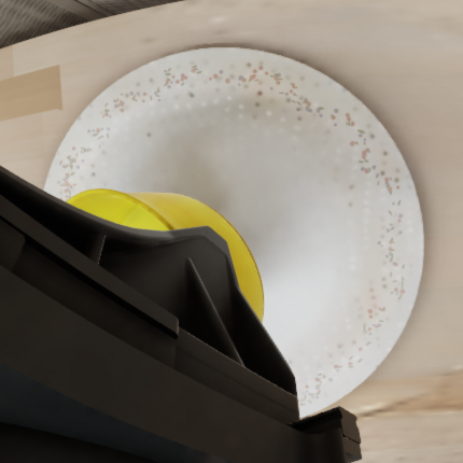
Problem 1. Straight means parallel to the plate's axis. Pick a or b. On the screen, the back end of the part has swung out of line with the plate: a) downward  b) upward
a
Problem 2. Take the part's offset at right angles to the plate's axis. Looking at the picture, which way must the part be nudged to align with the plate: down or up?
Down
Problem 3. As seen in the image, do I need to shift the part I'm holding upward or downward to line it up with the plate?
downward
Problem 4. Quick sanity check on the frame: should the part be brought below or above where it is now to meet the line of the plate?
Below
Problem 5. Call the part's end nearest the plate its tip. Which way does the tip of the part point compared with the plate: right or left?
Right
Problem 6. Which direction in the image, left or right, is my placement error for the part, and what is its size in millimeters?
Left, 4 mm
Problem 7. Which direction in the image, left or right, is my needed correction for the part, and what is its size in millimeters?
Right, 4 mm
